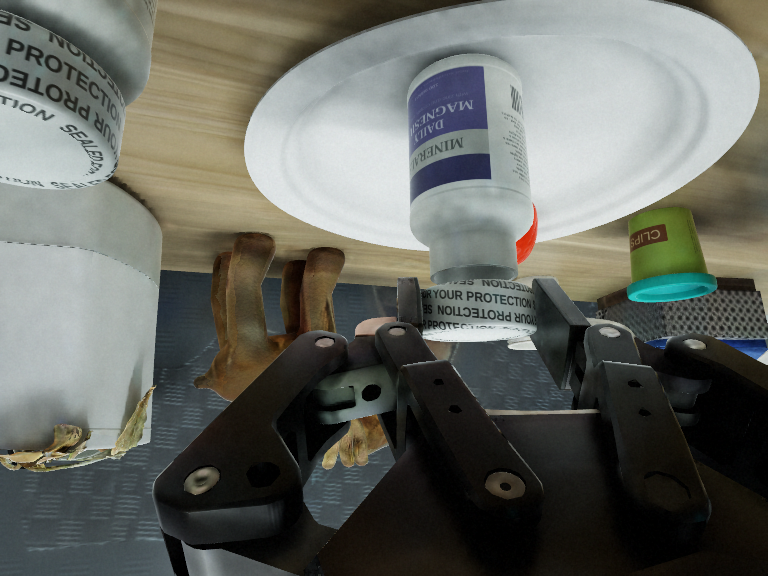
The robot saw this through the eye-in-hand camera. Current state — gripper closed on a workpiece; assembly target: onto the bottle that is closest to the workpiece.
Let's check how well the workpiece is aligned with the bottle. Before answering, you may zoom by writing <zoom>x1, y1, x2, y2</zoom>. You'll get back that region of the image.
<zoom>370, 210, 530, 370</zoom>
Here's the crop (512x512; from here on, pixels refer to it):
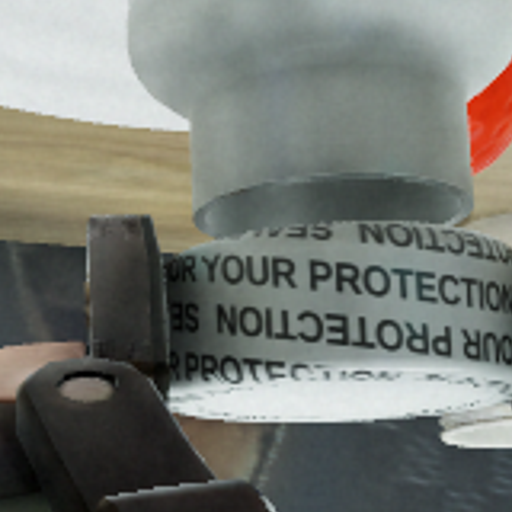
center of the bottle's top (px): [331, 216]
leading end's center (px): [333, 261]
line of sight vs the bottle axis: 74.4°
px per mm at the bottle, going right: 8.8
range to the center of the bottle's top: 18.2 cm
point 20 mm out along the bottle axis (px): [341, 387]
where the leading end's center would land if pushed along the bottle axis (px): [329, 193]
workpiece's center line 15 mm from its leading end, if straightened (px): [341, 398]

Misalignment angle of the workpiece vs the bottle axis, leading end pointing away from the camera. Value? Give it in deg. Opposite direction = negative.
-1.6

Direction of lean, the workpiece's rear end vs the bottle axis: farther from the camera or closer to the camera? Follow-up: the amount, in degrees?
farther, 1.6°

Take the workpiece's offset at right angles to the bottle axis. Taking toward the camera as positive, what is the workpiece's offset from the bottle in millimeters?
9.2 mm

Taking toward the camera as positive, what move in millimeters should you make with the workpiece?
-9.2 mm
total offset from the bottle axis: 9.2 mm
